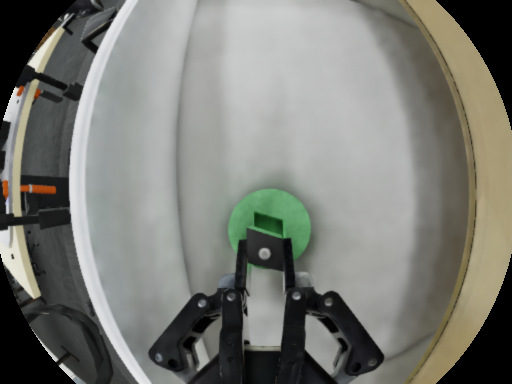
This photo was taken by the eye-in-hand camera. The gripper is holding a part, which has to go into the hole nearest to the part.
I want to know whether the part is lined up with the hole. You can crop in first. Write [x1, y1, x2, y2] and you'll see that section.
[220, 180, 330, 290]
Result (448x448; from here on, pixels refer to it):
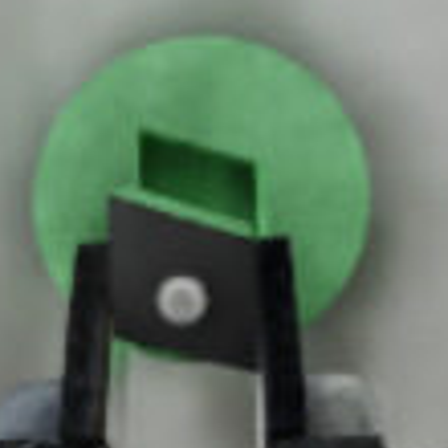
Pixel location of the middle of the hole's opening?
(203, 208)
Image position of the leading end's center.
(191, 262)
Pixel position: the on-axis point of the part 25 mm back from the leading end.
(185, 287)
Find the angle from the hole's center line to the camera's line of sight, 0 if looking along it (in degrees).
13 degrees
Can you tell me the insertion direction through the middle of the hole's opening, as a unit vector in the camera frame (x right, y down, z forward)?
[0.03, -0.01, 1.00]
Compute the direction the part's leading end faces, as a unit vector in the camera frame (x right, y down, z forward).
[0.10, 0.12, 0.99]
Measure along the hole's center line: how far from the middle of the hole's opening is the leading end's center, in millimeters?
Unclear when looking along the axis: probably 3 to 20 mm. A side view would help.
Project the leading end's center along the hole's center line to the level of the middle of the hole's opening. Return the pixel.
(190, 249)
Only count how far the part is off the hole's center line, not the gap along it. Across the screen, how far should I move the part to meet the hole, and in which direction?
3 mm to the right
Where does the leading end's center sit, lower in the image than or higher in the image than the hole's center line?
lower
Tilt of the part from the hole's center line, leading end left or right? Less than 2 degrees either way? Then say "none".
right
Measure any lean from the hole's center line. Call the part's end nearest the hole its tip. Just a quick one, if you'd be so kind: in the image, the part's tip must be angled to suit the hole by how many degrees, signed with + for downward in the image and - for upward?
-8°
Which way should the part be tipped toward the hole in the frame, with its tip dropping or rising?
rising
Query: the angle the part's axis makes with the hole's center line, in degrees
9 degrees
